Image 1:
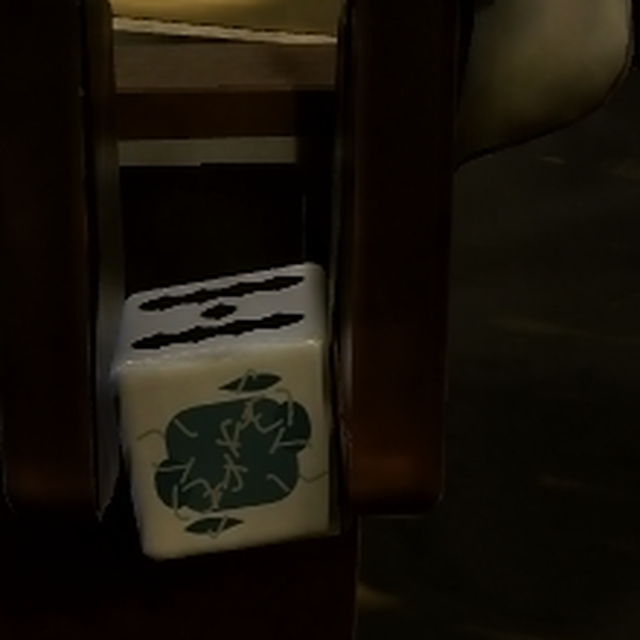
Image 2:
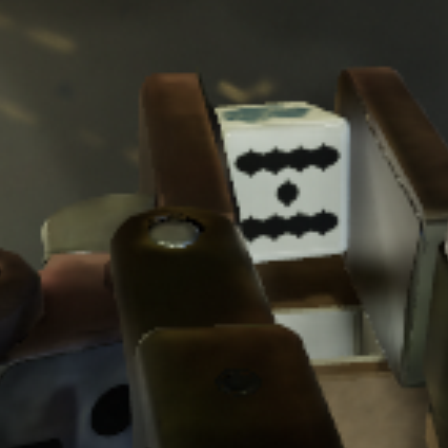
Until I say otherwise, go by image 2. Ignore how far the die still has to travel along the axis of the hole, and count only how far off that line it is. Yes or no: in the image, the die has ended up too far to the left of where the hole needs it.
Yes

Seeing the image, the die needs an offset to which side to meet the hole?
The right

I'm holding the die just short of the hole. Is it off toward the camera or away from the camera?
It's off away from the camera.

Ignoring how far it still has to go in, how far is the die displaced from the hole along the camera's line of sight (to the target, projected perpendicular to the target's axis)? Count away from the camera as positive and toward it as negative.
+3.6 mm
